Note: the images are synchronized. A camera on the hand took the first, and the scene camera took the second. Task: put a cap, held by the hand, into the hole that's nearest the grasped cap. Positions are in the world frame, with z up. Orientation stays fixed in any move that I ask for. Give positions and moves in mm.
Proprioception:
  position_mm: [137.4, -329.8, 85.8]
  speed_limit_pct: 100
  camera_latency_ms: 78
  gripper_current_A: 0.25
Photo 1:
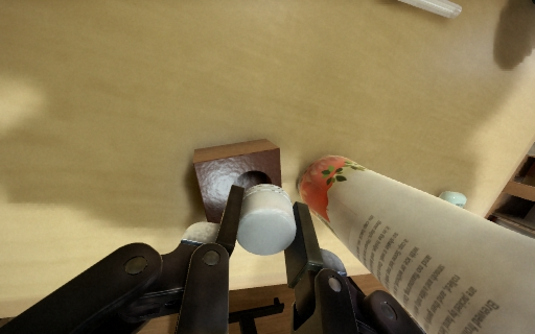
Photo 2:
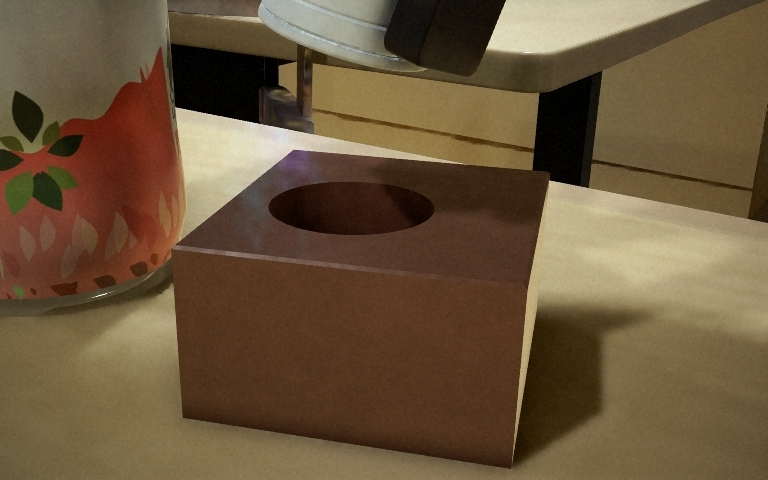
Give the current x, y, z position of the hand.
[137.4, -329.8, 85.8]

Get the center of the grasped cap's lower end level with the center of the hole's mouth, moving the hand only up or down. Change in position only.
[0.0, 0.0, -33.0]

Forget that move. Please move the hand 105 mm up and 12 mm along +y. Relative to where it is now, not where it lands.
[0.0, 12.0, 105.0]
